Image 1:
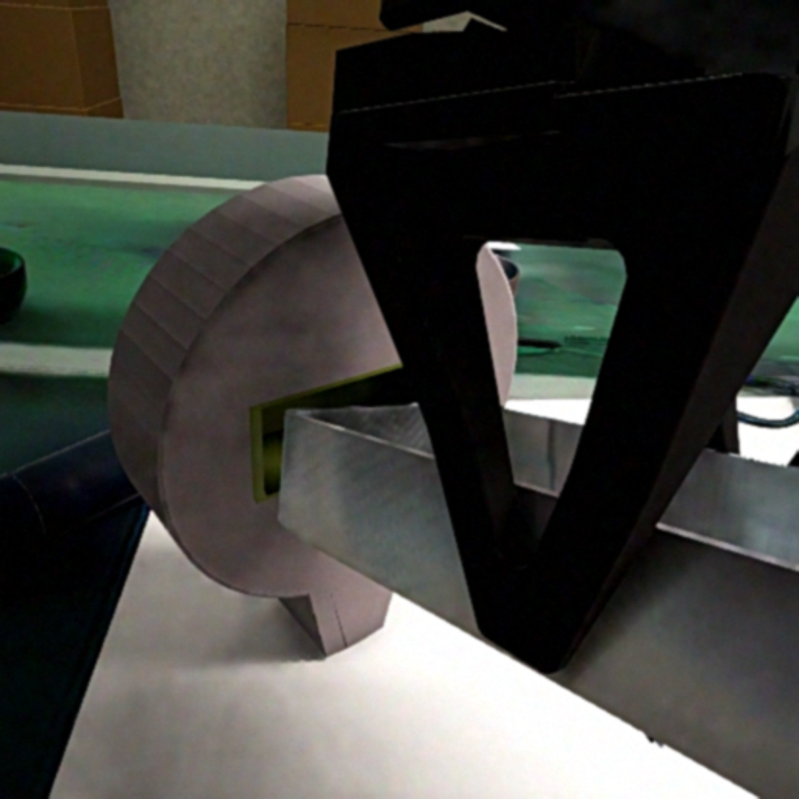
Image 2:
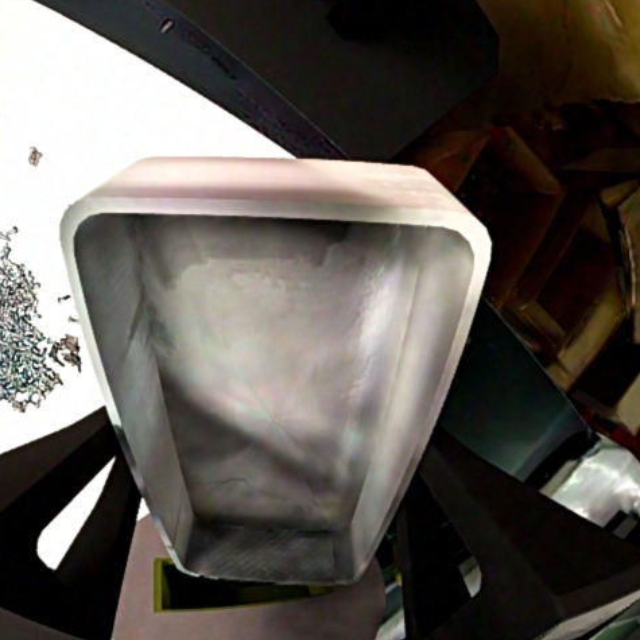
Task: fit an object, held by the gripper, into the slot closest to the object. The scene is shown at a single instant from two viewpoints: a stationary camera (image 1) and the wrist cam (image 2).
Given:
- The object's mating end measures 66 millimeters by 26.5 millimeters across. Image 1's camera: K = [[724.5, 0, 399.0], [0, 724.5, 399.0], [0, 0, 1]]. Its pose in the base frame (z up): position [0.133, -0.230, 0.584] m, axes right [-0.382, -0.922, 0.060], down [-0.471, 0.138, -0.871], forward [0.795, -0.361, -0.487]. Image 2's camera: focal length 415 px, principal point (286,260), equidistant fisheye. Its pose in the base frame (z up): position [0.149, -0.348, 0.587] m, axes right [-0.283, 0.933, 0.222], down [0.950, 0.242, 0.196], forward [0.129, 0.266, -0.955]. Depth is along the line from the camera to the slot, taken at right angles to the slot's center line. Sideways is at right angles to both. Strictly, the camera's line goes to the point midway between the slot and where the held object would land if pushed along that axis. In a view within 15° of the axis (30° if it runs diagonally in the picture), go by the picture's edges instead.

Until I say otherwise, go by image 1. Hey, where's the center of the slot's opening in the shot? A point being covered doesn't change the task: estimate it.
(366,419)
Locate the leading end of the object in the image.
(382,455)
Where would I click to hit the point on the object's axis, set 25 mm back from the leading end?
(451,479)
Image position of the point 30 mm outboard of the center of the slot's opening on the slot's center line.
(433,469)
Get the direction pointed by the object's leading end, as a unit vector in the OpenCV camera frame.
[-0.65, -0.16, 0.75]
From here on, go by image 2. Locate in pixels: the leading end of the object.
(270,554)
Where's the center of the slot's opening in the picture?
(239,579)
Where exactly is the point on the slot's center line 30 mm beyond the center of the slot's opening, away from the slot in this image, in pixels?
(236,537)
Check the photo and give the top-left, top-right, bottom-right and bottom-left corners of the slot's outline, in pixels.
(161,560), (308,546), (325,592), (161,609)
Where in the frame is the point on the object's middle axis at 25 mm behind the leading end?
(270,527)
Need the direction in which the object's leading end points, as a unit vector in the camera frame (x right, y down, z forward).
[-0.03, 0.89, 0.45]
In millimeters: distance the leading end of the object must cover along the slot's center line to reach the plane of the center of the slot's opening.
23.2 mm
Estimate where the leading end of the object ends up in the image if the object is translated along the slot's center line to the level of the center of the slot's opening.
(269,584)
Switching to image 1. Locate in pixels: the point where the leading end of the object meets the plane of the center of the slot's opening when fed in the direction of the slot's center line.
(332,415)
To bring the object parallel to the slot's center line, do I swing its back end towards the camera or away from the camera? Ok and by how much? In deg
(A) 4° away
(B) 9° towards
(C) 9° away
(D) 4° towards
C
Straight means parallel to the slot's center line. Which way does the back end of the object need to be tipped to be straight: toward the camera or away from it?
The back end needs to be tipped away from the camera.
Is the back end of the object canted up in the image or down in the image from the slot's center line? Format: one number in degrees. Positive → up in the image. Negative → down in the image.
13
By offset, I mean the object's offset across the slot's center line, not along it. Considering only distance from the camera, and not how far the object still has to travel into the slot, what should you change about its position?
Move it farther from the camera
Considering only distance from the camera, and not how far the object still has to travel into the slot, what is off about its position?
It is too close to the camera
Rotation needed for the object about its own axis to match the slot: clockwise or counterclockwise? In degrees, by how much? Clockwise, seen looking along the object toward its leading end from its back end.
14° counterclockwise
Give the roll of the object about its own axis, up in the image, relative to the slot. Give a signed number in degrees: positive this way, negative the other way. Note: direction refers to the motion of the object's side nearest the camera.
14
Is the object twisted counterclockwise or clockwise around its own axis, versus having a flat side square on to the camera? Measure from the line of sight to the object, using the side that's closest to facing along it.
counterclockwise
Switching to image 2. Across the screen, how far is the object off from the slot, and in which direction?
12.5 mm to the right
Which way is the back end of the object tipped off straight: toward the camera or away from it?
The back end is tipped toward the camera.
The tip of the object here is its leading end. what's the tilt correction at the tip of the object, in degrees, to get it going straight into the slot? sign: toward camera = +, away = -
+15°
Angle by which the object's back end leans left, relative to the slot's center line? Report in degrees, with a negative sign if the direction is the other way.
1
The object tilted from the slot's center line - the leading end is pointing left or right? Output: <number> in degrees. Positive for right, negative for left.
1
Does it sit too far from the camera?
No.
